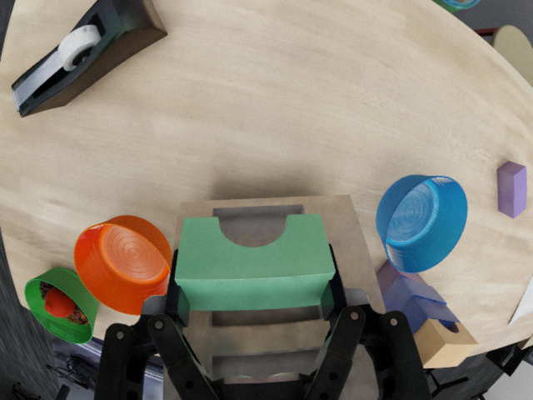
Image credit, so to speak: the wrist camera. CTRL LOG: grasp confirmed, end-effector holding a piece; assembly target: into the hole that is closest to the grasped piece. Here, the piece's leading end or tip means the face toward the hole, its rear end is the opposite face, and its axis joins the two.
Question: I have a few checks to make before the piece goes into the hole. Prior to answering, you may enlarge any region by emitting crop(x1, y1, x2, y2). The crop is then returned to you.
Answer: crop(150, 130, 420, 400)
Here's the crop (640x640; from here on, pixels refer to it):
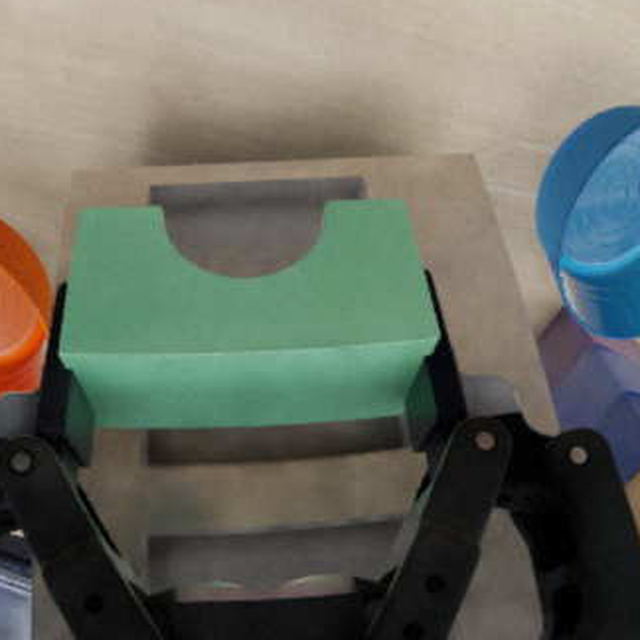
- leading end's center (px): (247, 358)
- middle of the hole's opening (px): (273, 393)
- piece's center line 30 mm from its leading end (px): (245, 292)
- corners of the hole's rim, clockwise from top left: (141, 336), (392, 321), (415, 447), (139, 466)
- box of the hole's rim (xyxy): [139, 321, 415, 466]
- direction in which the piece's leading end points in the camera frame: [-0.02, 0.71, 0.70]
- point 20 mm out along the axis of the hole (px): (274, 368)
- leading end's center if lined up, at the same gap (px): (275, 361)
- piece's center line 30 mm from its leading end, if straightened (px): (245, 303)
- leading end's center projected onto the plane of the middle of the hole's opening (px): (249, 390)
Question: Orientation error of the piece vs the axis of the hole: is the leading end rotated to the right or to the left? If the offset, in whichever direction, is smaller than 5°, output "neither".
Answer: neither
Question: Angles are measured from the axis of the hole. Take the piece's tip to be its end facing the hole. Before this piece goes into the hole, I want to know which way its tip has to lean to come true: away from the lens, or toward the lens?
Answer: Away from the lens
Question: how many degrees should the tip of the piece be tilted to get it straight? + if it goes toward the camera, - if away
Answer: -5°
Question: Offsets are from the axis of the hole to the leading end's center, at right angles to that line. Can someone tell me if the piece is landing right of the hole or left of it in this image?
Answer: It's landing left of it.
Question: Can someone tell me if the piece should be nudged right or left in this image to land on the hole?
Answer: It should be nudged right.
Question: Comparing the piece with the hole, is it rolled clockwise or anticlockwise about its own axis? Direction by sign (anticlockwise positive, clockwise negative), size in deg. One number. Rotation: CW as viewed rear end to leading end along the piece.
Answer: -1
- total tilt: 5°
